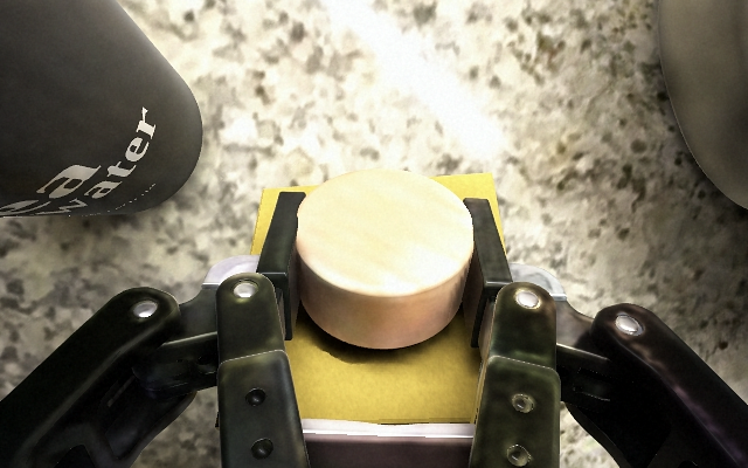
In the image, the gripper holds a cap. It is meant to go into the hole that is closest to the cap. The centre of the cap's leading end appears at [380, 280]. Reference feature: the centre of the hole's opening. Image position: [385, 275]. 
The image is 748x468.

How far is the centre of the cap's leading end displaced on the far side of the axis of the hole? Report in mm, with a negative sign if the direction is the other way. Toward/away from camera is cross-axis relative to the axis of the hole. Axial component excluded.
-5.7
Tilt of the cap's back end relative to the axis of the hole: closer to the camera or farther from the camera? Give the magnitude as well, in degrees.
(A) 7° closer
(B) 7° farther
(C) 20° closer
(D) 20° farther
B
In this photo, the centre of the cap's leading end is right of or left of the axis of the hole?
left
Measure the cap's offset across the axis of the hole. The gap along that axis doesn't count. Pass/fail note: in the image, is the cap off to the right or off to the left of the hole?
Off to the left
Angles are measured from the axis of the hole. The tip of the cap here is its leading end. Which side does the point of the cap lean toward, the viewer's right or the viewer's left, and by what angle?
The viewer's left, 10°
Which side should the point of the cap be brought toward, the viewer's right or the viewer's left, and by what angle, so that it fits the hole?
The viewer's right, 10°
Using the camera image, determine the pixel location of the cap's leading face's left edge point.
[298, 287]
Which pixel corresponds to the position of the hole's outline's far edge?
[373, 215]
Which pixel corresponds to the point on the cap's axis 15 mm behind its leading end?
[382, 243]
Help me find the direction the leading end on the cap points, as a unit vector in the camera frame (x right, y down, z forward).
[-0.03, 0.72, 0.69]
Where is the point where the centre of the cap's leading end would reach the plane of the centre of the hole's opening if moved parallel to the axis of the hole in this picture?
[383, 292]
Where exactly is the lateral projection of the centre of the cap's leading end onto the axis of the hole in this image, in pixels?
[383, 263]
